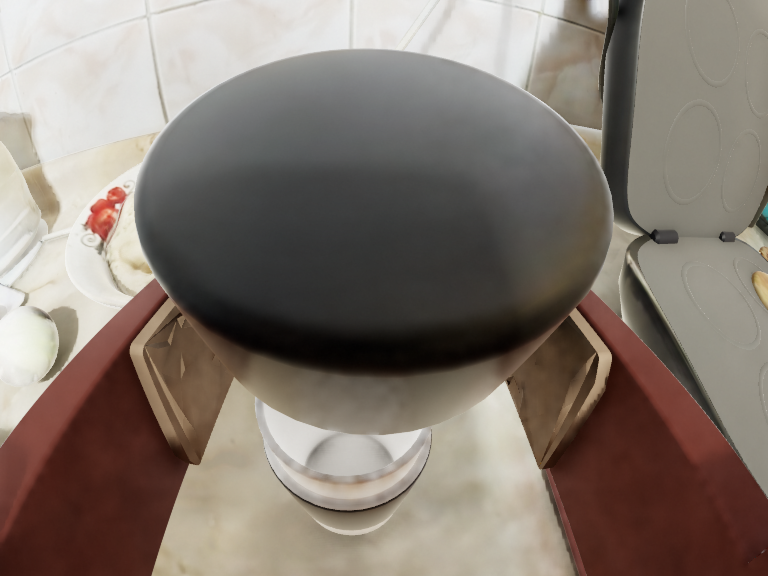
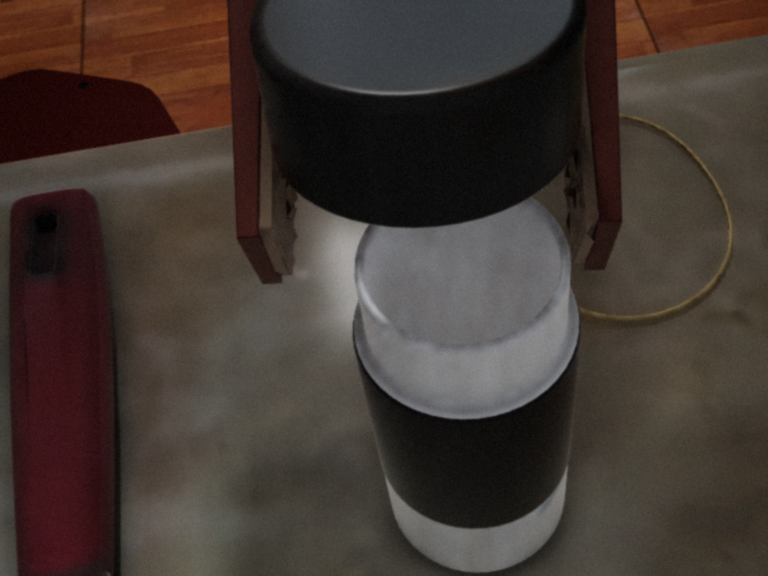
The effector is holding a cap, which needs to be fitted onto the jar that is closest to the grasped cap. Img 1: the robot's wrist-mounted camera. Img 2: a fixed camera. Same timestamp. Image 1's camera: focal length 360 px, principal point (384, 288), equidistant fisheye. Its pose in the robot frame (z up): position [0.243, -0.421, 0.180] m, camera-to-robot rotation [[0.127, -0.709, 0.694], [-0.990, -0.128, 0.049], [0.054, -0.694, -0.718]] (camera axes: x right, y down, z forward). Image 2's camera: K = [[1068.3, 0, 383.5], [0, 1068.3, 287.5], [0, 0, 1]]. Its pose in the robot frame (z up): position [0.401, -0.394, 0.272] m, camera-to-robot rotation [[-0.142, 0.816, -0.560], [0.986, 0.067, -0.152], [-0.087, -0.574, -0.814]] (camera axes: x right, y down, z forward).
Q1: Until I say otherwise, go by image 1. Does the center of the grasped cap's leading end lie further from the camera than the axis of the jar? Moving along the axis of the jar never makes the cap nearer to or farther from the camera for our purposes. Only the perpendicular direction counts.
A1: Yes
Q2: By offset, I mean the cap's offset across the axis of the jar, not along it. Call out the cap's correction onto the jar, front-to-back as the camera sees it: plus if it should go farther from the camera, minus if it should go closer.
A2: -1.4 mm
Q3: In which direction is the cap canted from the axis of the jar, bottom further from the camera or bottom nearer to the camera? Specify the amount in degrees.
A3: Further, 10°
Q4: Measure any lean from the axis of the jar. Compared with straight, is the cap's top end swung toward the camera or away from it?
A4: The top end is swung toward the camera.
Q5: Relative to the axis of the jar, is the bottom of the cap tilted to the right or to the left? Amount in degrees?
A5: 0°
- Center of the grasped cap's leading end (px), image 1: (371, 258)
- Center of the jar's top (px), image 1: (344, 393)
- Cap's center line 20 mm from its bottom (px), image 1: (377, 139)
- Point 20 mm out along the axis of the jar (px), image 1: (340, 342)
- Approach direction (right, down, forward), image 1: [-0.05, 0.69, 0.72]
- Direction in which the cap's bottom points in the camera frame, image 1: [-0.06, 0.56, 0.83]
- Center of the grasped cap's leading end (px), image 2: (424, 126)
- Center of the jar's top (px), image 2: (461, 258)
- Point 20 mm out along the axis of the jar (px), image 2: (458, 191)
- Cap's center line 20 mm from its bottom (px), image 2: (416, 17)
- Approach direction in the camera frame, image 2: [0.09, 0.57, 0.81]
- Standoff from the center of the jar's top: 38.7 mm
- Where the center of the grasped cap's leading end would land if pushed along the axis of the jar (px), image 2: (436, 267)
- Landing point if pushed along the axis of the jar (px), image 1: (366, 387)
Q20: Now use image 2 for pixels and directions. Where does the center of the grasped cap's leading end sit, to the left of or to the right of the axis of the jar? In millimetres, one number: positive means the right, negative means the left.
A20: -5.0
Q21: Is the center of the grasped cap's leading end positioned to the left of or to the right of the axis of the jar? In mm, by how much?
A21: Left, 5.0 mm
